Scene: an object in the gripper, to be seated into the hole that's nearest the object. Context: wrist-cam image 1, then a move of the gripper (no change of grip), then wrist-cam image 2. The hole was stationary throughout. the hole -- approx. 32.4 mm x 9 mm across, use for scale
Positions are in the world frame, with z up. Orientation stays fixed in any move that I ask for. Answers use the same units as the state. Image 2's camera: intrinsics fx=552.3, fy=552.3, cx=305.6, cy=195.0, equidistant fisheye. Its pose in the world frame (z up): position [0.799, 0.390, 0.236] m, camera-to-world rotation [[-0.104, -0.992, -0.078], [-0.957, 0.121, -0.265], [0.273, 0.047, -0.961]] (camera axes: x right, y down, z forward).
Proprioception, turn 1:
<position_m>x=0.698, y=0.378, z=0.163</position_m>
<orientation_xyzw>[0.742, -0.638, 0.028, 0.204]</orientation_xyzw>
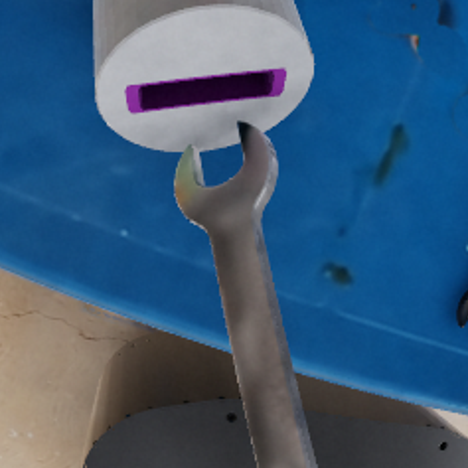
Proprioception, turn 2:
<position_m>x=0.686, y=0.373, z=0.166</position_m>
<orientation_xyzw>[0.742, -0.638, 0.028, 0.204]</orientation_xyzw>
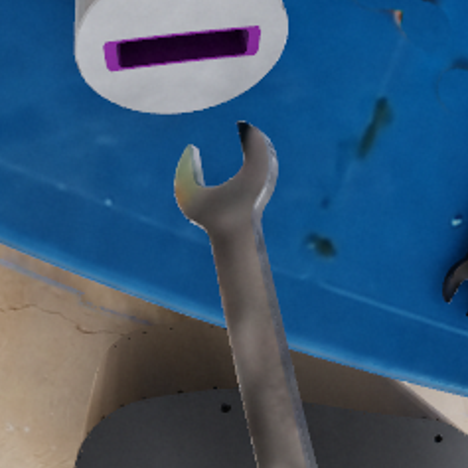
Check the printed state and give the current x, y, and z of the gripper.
x=0.686, y=0.373, z=0.166
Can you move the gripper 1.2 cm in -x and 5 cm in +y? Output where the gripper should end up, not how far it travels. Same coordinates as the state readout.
x=0.674, y=0.423, z=0.166
